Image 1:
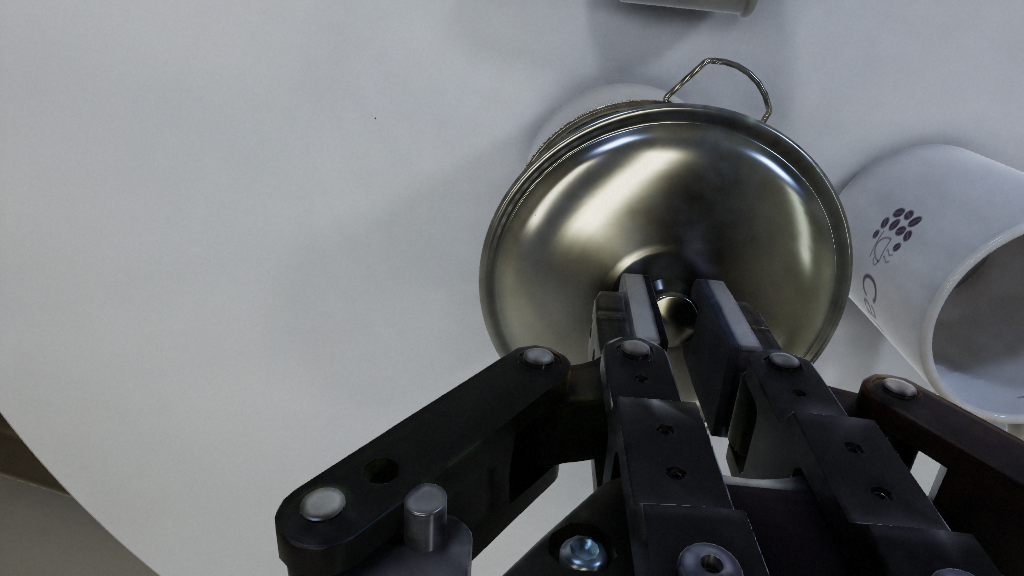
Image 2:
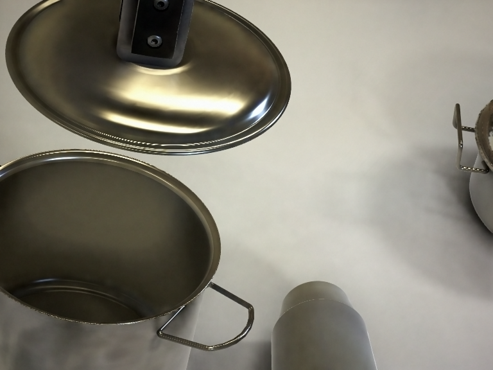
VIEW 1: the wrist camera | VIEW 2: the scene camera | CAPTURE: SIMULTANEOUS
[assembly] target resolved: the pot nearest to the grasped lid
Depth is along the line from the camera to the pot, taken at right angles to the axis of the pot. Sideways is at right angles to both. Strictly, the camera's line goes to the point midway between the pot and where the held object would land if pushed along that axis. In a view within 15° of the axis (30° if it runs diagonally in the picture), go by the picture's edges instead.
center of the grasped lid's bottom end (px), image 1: x=660, y=289
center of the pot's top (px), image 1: x=634, y=229
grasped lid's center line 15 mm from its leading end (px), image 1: x=668, y=315
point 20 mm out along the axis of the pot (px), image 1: x=641, y=248
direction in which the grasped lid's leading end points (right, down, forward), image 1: [0.07, -0.43, 0.90]
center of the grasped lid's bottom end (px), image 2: x=150, y=65
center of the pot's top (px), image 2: x=93, y=231
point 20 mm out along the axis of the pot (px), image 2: x=99, y=189
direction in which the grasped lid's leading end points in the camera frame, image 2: [-0.18, 0.76, 0.62]
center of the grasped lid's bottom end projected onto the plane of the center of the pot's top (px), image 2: x=120, y=230
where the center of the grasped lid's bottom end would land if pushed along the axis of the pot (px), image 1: x=631, y=203

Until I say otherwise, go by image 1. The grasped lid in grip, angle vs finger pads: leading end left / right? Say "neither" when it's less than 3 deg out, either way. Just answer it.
neither

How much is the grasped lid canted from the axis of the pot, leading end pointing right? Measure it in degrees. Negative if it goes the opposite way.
1

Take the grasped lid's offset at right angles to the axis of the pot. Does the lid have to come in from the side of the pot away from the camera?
No

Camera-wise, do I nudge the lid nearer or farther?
farther

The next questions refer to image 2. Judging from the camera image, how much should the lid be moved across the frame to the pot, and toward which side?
10 mm toward the left

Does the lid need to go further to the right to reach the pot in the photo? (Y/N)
N
